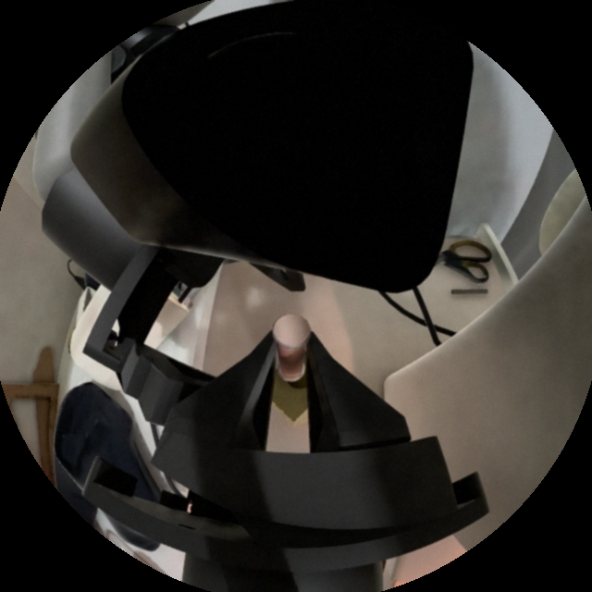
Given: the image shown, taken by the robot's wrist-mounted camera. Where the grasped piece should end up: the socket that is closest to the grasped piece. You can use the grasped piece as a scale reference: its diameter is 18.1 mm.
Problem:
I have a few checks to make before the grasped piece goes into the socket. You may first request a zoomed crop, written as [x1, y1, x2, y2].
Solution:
[240, 310, 340, 410]
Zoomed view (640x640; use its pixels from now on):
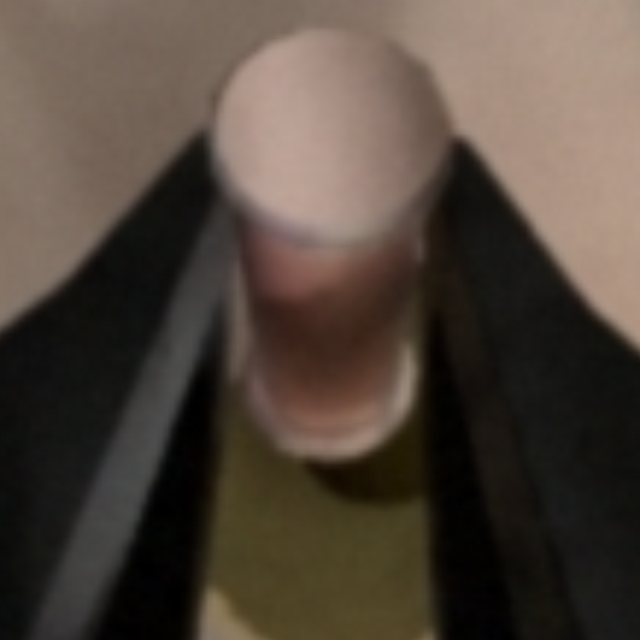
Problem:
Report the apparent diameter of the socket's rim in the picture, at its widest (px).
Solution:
178
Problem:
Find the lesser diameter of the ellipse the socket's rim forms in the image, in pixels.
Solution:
165
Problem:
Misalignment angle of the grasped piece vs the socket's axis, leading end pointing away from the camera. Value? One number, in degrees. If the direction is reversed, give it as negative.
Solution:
0
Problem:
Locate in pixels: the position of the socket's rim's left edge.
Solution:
(291, 418)
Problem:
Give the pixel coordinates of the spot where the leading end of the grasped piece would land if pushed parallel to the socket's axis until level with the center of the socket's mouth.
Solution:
(328, 415)
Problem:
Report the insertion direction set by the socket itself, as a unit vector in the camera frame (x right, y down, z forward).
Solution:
[-0.01, 0.65, 0.76]
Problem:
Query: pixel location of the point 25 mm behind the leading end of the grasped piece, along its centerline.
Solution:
(329, 283)
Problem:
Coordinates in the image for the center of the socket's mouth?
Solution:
(381, 421)
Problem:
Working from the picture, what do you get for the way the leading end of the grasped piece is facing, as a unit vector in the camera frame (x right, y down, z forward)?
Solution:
[-0.02, 0.65, 0.76]
